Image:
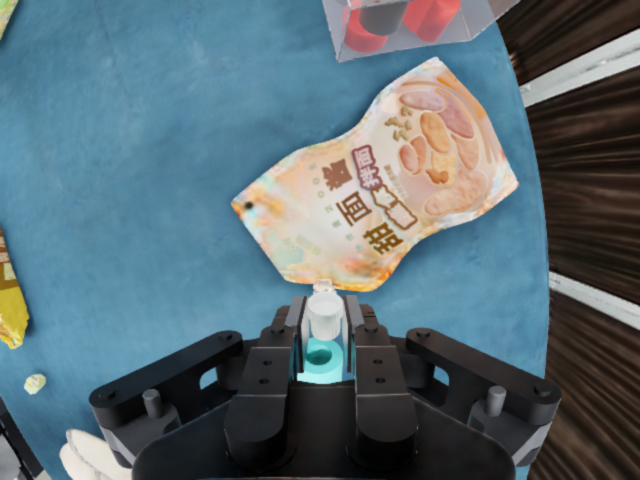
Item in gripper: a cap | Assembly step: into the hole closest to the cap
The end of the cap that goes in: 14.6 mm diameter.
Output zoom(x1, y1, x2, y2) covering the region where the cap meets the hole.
zoom(270, 290, 390, 410)
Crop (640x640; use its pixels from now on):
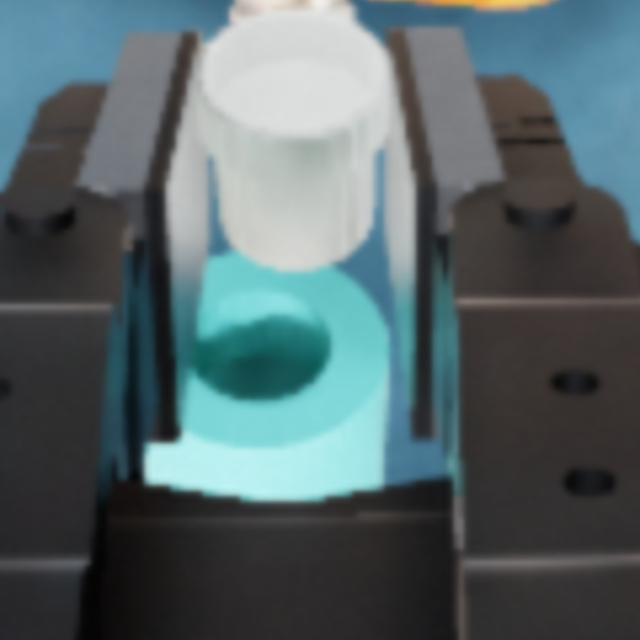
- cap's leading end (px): (296, 216)
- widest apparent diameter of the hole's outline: 146 px
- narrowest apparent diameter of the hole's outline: 112 px
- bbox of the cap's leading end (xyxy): [219, 162, 373, 273]
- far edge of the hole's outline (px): (258, 290)
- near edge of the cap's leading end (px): (298, 273)
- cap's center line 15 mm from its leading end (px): (293, 102)
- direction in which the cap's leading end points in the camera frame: [0.03, 0.86, 0.52]
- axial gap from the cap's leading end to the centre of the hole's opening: 23.4 mm
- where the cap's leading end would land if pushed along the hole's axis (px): (297, 364)

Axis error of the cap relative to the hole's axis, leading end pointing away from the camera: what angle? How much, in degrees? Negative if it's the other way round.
0

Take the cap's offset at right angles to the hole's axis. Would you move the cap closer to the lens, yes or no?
No

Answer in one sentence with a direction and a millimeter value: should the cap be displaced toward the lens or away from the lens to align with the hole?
It should be displaced 2.8 mm away from the lens.
